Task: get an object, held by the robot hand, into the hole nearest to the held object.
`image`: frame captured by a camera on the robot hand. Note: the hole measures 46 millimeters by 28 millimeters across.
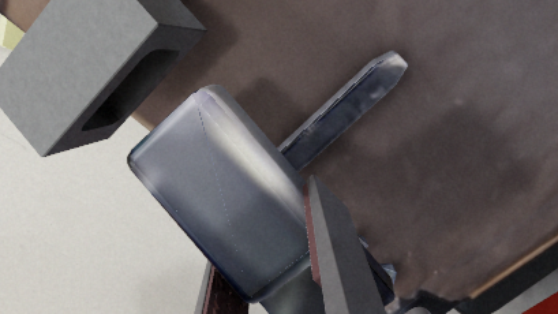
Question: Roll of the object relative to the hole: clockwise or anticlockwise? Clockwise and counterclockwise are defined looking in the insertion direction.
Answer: clockwise

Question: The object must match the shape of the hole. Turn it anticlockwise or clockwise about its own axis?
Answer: anticlockwise

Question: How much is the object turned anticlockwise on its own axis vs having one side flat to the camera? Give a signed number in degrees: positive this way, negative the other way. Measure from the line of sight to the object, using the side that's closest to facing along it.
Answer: 22

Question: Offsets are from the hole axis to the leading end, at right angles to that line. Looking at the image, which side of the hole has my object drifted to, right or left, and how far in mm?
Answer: Right, 4 mm

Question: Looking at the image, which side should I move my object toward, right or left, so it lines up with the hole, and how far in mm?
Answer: Left, 4 mm

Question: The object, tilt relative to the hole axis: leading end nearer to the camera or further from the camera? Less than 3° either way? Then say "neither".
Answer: nearer

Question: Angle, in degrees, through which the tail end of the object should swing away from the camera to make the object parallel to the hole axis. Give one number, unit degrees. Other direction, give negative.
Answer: -6
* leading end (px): (169, 117)
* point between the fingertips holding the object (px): (276, 235)
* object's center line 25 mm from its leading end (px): (211, 166)
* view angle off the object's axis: 83°
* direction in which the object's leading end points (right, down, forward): [-0.65, -0.76, 0.00]

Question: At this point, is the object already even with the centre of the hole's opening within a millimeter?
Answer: no
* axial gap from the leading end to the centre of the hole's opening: 19 mm
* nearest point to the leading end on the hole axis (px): (163, 126)
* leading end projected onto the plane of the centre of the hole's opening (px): (137, 81)
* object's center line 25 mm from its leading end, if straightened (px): (212, 165)
